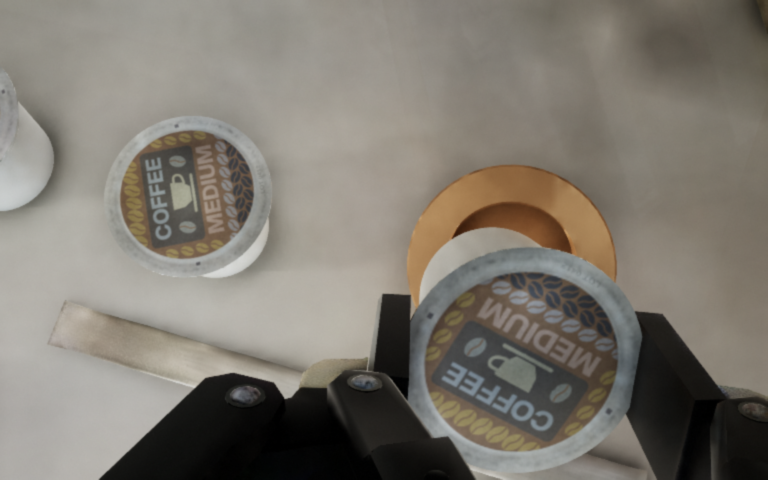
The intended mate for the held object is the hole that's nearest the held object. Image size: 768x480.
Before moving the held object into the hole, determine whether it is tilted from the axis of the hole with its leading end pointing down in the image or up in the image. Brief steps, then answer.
Leading end at (488, 293)
30 mm back along its center line: (509, 337)
If it were straight, that would be at (485, 313)
The difference has a component of 23.4 px down in the image
At about 4.38 px/mm, that's 23.4 / 4.38 = 5.3 mm
Its rear end leans asin(5.3 / 30) = 10° that way, so its leading end points up in the image
Final answer: up

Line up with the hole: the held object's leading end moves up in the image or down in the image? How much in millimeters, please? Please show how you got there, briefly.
Leading end at (488, 293), hole at (509, 268)
Gap along the axis ≈ 35.1 mm
Pushed straight in, it lands at (491, 276)
Its miss has a component of 8.0 px down in the image
Scale that way ≈ 3.22 px/mm
Offset = 8.0 / 3.22 = 2.5 mm
Final answer: 2.5 mm up

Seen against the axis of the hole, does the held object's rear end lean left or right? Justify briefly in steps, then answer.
Leading end at (488, 293)
30 mm back along its center line: (509, 337)
If it were straight, that would be at (485, 313)
The difference has a component of 23.9 px right
At about 4.49 px/mm, that's 23.9 / 4.49 = 5.3 mm
Its rear end leans asin(5.3 / 30) = 10° that way, so its leading end points left
Final answer: right
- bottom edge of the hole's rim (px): (508, 334)
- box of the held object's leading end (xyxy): [419, 226, 557, 357]
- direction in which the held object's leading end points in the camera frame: [-0.02, -0.26, 0.97]
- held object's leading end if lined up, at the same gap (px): (510, 284)
